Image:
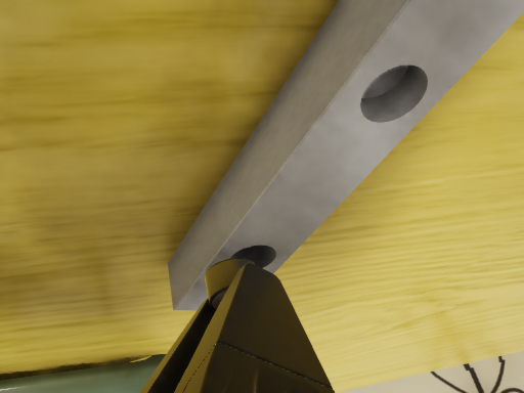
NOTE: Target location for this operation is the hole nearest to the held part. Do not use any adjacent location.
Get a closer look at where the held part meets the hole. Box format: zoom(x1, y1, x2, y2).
zoom(130, 160, 340, 370)
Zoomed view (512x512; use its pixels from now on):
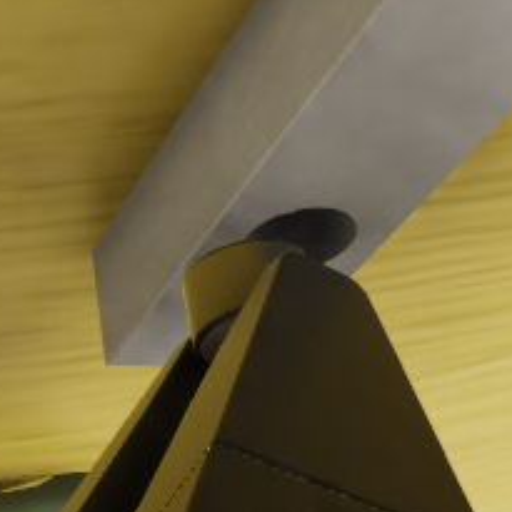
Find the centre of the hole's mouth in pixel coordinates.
[299, 241]
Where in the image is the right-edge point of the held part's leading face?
[305, 254]
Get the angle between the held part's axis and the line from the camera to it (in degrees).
61 degrees
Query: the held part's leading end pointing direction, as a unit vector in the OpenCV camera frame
[-0.24, -0.76, 0.61]
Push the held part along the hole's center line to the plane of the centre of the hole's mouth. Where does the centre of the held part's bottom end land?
[231, 212]
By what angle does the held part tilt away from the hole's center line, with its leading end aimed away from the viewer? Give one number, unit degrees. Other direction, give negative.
0
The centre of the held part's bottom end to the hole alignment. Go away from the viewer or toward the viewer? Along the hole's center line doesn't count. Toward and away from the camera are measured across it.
Away
